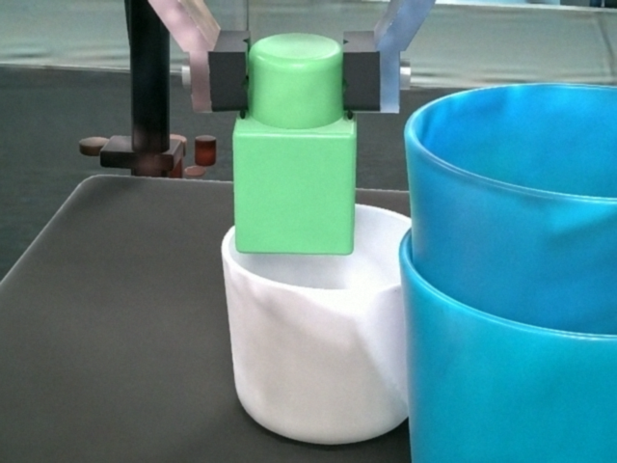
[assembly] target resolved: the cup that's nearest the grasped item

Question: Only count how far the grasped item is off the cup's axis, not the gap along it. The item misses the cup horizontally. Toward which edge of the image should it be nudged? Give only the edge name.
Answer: right
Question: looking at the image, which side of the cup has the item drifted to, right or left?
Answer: left
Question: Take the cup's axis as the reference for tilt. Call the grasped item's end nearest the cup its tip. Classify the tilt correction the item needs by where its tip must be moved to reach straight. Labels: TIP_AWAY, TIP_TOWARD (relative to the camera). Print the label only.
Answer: TIP_TOWARD
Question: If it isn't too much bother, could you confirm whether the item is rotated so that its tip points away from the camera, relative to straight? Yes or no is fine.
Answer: Yes
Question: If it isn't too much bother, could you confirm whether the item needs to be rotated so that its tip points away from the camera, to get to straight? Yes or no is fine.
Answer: No
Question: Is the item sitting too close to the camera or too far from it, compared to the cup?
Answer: Too close
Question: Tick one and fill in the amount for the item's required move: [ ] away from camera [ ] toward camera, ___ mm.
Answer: Away from camera, 8.0 mm
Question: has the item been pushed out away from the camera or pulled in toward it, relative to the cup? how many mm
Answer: pulled in toward the camera, 8.0 mm
